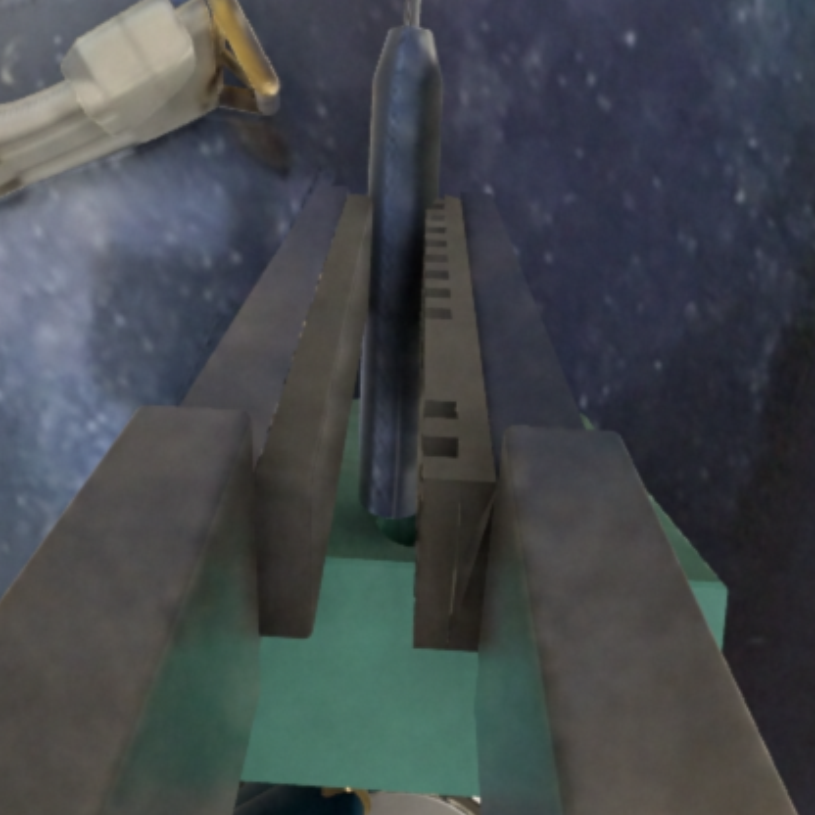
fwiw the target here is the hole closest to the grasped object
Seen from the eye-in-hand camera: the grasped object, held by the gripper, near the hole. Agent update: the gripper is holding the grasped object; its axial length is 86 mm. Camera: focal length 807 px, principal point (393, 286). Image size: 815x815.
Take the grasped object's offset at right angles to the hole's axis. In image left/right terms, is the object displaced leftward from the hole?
Yes

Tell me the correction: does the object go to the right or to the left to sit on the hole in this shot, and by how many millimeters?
To the right, 3 millimeters

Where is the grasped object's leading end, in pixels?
(391, 503)

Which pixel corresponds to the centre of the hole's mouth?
(414, 524)

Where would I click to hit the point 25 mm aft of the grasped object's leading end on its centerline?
(401, 292)

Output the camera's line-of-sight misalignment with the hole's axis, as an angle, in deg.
68

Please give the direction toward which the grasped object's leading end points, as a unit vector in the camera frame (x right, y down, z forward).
[-0.04, 0.99, 0.11]

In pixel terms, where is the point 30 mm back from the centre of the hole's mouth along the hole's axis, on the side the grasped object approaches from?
(430, 271)

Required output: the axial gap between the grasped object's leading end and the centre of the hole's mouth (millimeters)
2

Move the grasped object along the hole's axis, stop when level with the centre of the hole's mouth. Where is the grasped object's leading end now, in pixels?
(390, 522)

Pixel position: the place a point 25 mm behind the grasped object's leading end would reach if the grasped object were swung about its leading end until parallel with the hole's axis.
(404, 292)
